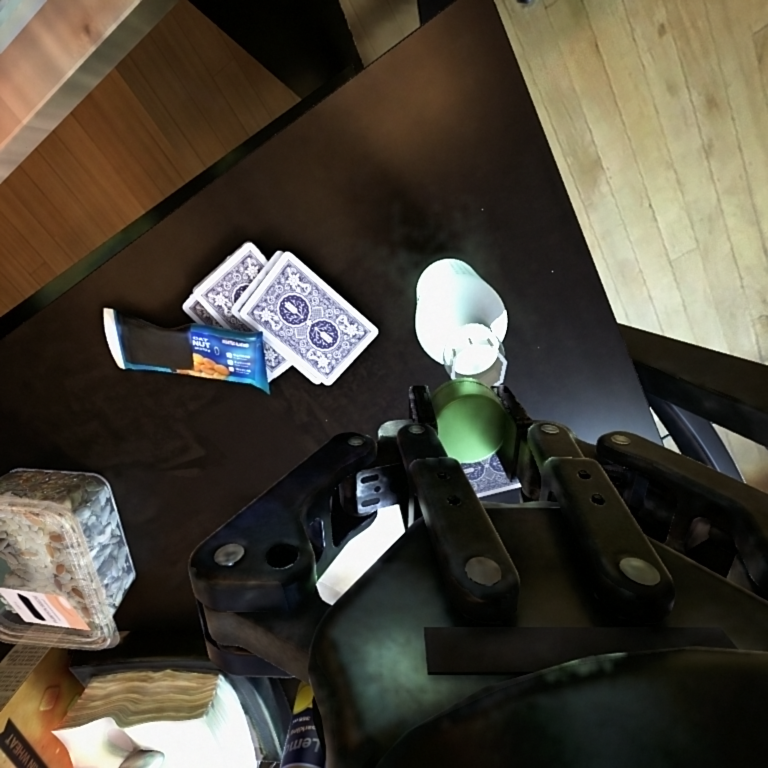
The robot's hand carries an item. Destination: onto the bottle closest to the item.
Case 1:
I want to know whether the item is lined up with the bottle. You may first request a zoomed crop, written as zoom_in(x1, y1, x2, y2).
zoom_in(380, 330, 540, 490)
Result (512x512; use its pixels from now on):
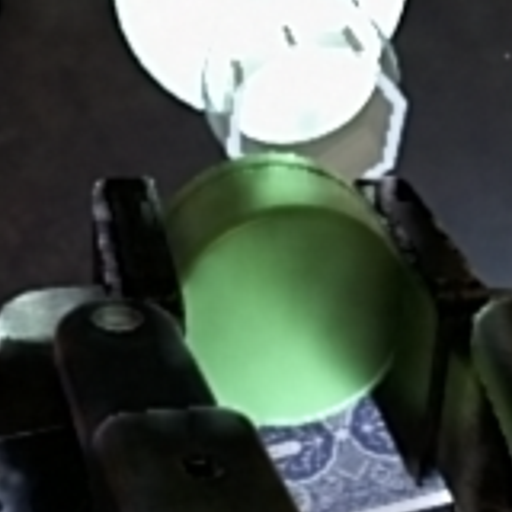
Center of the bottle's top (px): (315, 127)
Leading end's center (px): (261, 259)
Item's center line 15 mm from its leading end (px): (285, 318)
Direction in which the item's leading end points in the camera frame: [0.00, -0.37, 0.93]
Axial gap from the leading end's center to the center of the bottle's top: 12 mm
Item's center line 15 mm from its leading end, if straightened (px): (276, 323)
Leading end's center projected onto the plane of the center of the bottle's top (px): (251, 217)
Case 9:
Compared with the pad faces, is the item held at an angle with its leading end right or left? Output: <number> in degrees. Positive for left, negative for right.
0.2
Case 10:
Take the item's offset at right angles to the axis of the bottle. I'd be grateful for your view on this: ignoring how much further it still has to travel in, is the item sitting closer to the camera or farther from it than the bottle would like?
farther
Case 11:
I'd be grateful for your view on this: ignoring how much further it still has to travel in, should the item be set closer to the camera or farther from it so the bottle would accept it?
closer
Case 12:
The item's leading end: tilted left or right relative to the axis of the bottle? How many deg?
Left, 4.2°
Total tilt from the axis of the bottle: 4.3°
